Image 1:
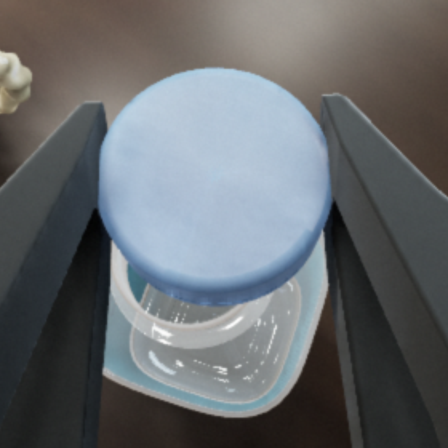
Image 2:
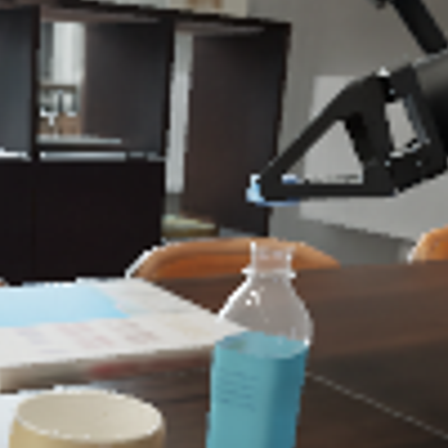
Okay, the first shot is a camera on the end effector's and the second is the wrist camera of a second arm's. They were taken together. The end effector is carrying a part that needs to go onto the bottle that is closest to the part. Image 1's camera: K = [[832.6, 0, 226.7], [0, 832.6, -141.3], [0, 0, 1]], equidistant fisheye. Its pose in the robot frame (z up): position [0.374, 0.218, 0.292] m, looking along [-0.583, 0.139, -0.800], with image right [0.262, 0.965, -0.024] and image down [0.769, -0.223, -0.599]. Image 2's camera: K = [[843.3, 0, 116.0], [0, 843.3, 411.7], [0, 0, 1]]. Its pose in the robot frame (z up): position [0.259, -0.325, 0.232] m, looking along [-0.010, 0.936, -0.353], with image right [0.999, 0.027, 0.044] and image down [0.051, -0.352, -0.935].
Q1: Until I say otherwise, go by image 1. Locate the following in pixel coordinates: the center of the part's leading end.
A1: [216, 202]
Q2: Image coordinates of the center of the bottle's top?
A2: [186, 252]
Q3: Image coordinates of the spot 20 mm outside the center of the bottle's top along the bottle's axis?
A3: [177, 230]
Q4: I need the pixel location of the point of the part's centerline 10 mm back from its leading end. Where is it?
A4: [215, 185]
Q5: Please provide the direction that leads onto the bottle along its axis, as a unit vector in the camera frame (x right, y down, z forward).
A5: [0.02, 0.60, 0.80]
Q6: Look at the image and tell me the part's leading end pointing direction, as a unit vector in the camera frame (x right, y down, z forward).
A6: [0.01, 0.60, 0.80]
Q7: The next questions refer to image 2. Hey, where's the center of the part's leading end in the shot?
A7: [273, 201]
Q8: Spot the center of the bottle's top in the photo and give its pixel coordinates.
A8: [272, 246]
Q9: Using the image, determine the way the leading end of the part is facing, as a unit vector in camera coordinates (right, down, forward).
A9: [-0.04, 0.94, 0.34]
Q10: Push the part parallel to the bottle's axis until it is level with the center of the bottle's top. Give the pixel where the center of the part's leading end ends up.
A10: [268, 245]
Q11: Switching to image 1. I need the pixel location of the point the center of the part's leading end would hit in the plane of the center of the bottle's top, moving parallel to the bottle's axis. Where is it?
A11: [222, 237]
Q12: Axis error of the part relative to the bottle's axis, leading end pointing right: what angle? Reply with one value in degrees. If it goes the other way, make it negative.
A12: -1
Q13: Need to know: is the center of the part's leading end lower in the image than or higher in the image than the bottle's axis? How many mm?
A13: Higher, 2.8 mm
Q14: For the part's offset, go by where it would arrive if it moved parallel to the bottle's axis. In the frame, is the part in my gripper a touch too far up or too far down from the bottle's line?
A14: up
